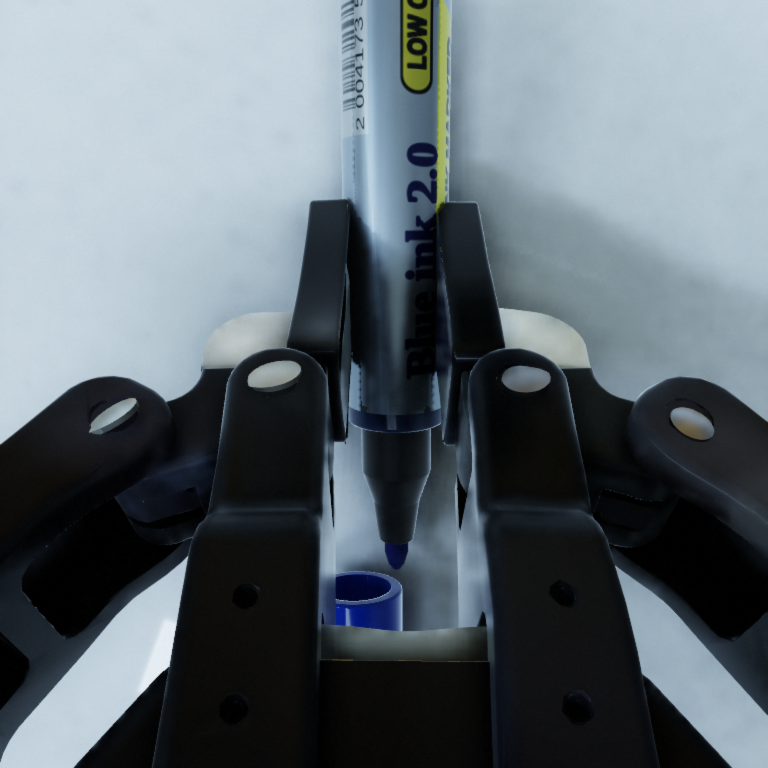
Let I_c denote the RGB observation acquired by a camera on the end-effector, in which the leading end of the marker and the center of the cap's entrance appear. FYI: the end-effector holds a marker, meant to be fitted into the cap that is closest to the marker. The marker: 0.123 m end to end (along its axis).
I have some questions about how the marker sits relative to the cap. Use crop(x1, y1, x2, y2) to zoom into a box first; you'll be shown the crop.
crop(260, 390, 510, 640)
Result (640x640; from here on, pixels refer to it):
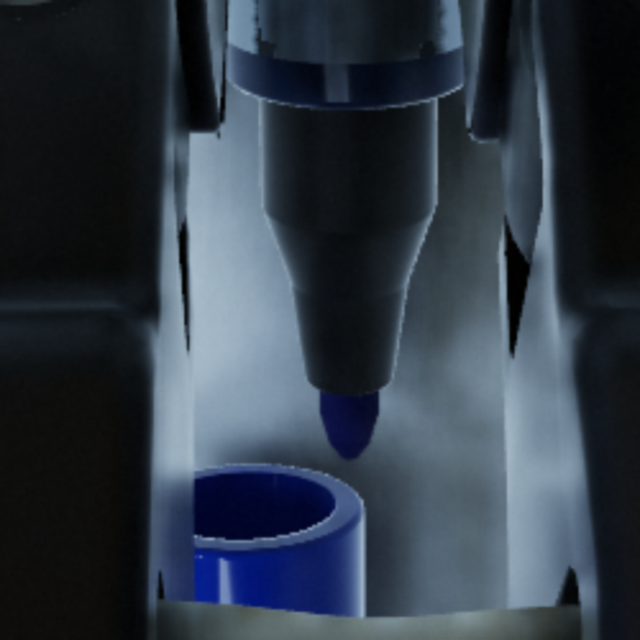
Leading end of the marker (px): [349, 458]
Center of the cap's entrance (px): [245, 504]
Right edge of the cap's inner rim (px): [336, 502]
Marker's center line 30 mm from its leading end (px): [348, 84]
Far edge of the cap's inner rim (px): [248, 472]
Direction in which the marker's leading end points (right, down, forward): [0.01, 0.97, 0.23]
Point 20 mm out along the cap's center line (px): [241, 242]
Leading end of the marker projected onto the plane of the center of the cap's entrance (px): [349, 487]
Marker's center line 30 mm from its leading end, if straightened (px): [345, 71]

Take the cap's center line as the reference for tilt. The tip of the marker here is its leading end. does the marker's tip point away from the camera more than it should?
yes

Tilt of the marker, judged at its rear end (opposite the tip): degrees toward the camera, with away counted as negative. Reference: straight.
10°

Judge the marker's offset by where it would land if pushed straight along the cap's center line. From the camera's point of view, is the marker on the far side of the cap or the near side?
The far side

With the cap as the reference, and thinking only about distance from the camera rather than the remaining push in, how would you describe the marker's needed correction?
Closer to the camera

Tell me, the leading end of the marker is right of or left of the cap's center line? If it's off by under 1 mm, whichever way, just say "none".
Right
